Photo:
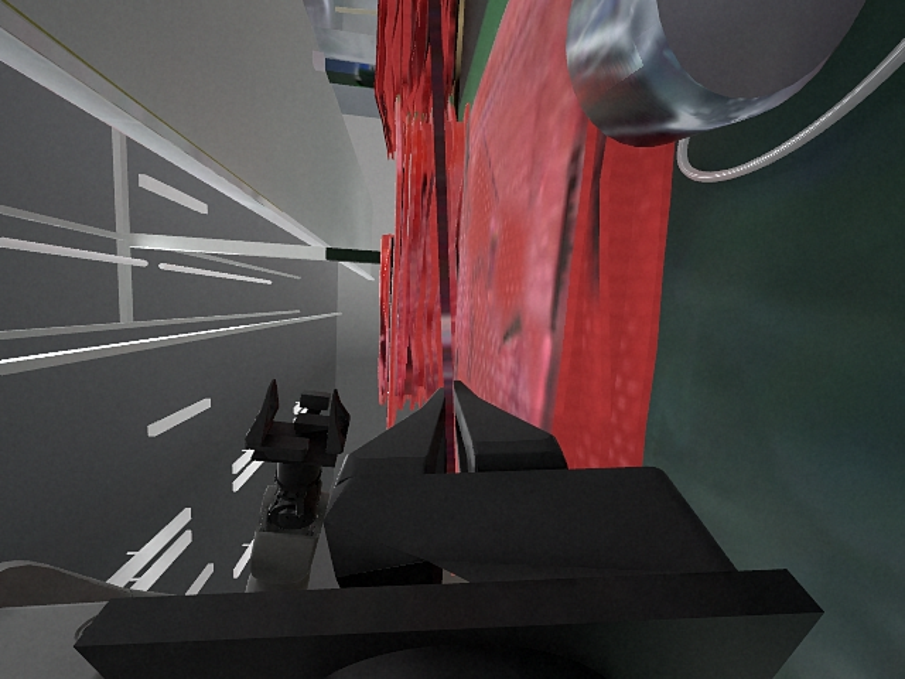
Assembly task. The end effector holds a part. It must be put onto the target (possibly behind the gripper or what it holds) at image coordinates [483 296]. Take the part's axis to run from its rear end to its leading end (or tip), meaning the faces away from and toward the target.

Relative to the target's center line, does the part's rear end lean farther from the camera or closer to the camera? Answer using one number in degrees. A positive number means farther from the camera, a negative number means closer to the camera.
+7
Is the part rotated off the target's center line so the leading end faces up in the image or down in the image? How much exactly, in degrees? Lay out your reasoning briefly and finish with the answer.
Leading end at [449, 279]
10 mm back along its center line: [431, 280]
If it were straight, that would be at [431, 278]
The difference has a component of 1.6 px down in the image
At about 1.78 px/mm, that's 1.6 / 1.78 = 0.9 mm
Its rear end leans asin(0.9 / 10) = 5° that way, so its leading end points up in the image
Answer: Up, 5 deg
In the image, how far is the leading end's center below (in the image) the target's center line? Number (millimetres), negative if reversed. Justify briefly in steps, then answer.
Leading end at [449, 279], target at [483, 296]
Gap along the axis ≈ 20.1 mm
Pushed straight on, it lands at [483, 281]
Its miss has a component of 15.3 px up in the image
Scale that way ≈ 1.75 px/mm
Offset = 15.3 / 1.75 = 8.7 mm
Answer: -8.7
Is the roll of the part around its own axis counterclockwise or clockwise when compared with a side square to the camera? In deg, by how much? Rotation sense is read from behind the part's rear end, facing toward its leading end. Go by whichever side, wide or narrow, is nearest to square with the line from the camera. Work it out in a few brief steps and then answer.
Across its leading end, its midline runs from [440, 13] to [454, 462]
Square to the camera, that would run from [441, 34] to [455, 476]
So it's rolled about 7° clockwise
Answer: Clockwise, 7 deg
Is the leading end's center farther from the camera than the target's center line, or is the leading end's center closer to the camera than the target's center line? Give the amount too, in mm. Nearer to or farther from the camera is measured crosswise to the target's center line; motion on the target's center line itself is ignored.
Unclear from this view: somewhere between 5.0 mm closer and 11.0 mm farther. A closer look or another angle would help.
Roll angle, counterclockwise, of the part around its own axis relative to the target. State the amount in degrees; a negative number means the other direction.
-11
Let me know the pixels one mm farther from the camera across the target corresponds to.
0.4
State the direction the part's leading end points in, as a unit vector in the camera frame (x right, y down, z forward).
[1.00, -0.03, 0.01]
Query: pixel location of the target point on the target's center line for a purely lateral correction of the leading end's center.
[448, 294]
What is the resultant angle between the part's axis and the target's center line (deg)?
8 deg
